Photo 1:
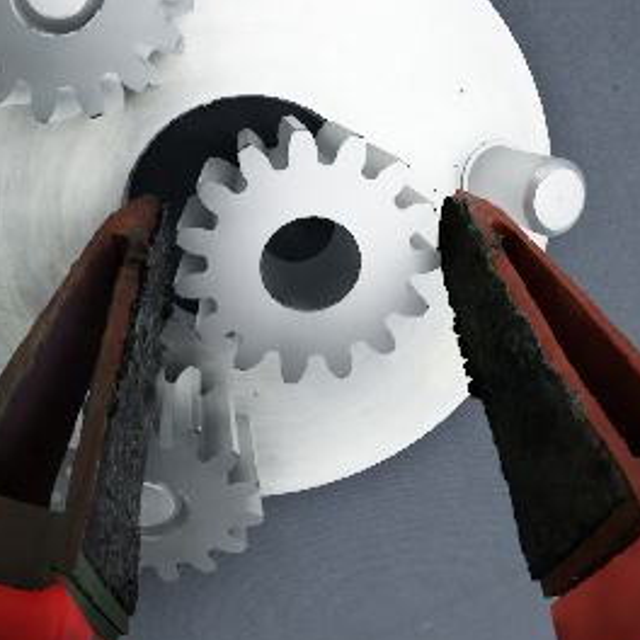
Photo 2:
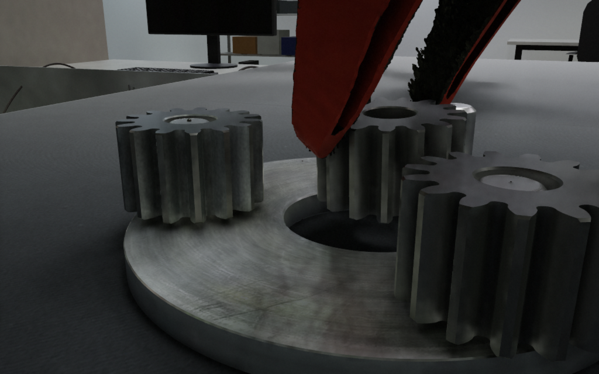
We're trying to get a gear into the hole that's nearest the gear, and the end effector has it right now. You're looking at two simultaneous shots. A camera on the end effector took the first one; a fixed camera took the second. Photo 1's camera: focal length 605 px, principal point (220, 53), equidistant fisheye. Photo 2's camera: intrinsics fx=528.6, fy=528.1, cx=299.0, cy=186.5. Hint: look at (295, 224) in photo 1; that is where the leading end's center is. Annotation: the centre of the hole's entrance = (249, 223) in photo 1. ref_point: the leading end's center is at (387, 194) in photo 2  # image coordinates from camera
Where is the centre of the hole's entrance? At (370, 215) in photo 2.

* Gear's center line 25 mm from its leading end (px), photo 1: (310, 264)
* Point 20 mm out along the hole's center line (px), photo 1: (259, 250)
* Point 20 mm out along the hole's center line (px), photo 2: (373, 148)
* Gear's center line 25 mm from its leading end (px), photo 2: (389, 112)
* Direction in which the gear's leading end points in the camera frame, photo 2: [0.04, 0.93, 0.36]
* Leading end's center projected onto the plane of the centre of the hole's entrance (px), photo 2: (387, 207)
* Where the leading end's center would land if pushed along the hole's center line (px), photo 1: (292, 220)
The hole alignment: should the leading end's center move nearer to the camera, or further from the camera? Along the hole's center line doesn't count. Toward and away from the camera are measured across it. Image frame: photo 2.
Nearer
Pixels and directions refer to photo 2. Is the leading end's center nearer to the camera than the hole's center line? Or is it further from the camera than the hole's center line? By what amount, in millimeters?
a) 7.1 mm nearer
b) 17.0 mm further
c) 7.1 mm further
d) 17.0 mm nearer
c
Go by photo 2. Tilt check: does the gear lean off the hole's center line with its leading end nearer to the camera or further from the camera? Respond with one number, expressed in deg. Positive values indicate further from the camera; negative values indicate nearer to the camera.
4
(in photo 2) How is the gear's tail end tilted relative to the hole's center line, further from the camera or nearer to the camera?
Nearer
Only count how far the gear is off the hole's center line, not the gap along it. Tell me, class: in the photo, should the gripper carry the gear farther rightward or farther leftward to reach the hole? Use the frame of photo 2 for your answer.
It should carry it farther leftward.
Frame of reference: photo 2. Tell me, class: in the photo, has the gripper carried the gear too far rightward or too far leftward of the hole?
It has carried it too far rightward.
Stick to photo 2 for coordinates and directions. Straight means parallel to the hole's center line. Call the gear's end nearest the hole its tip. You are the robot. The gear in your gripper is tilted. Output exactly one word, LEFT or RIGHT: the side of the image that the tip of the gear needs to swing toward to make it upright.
LEFT
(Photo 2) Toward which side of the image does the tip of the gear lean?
Right
